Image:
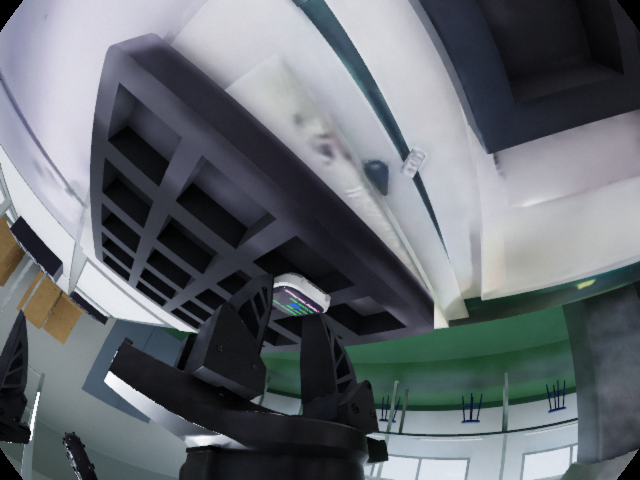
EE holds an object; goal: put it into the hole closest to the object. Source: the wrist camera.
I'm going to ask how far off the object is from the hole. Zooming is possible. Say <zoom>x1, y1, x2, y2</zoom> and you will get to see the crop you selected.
<zoom>210, 170, 390, 350</zoom>
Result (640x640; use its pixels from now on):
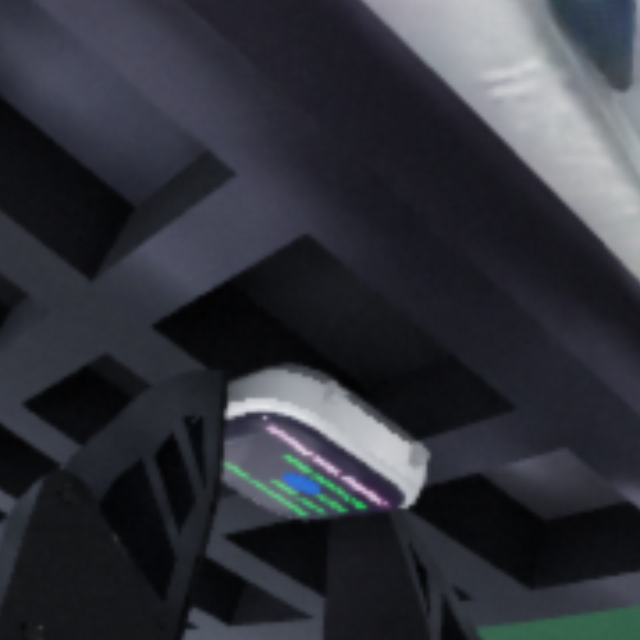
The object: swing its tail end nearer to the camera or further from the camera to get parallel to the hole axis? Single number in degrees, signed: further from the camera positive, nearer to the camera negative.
-5
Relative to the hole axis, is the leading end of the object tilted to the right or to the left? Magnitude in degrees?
2 deg right
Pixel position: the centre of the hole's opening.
(326, 367)
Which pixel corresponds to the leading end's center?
(306, 420)
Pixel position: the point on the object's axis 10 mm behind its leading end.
(287, 466)
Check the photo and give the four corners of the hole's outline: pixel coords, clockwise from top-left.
(148, 325), (306, 231), (520, 409), (342, 464)
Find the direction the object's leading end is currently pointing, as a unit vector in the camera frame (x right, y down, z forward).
[0.31, -0.75, 0.58]
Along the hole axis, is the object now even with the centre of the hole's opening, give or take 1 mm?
No
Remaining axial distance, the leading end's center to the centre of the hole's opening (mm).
14.8 mm
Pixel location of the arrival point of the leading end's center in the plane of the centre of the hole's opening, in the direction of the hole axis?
(328, 358)
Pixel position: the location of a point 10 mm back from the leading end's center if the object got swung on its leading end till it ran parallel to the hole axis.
(289, 465)
